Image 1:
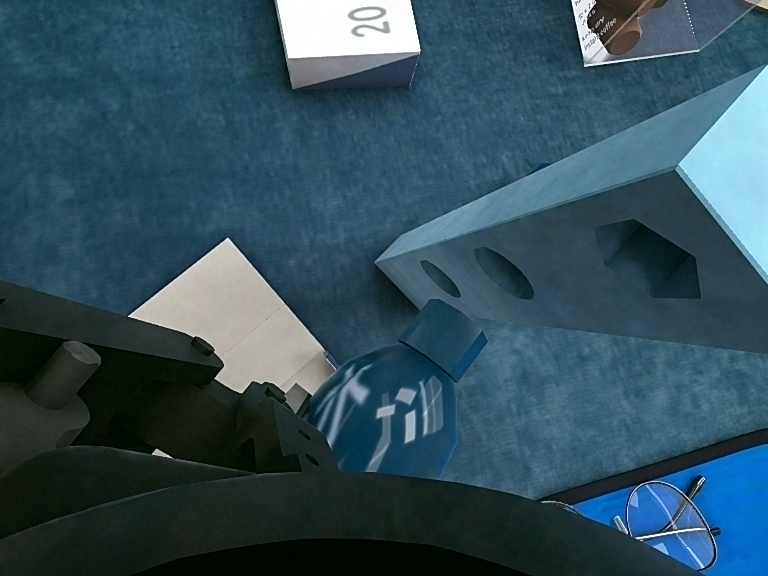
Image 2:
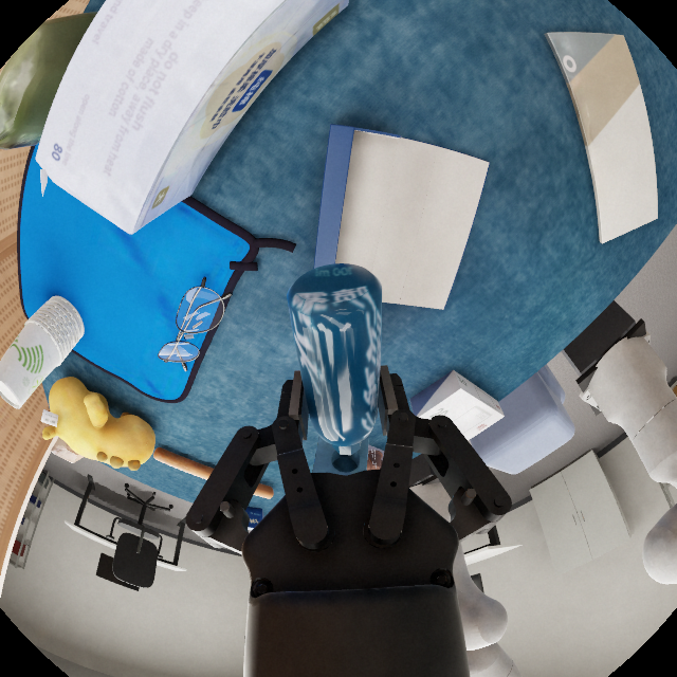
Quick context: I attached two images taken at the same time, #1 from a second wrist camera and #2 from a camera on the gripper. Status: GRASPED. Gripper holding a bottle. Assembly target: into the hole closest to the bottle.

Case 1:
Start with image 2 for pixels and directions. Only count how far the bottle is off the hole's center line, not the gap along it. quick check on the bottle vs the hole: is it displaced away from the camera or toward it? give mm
away from the camera, 3.4 mm
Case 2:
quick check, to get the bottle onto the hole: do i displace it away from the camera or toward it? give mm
toward the camera, 3.4 mm
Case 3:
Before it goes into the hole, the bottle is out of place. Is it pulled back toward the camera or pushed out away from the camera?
Pushed out
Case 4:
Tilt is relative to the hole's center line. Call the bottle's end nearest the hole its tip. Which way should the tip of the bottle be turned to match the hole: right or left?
Left
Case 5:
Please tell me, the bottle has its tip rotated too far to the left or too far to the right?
Too far to the right.
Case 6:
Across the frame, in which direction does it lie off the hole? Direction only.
left
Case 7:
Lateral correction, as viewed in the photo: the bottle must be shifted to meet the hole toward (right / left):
Right
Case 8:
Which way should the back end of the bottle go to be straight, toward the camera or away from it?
Away from the camera, by 2°.
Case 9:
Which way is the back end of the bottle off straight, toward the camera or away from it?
Toward the camera, by 2°.
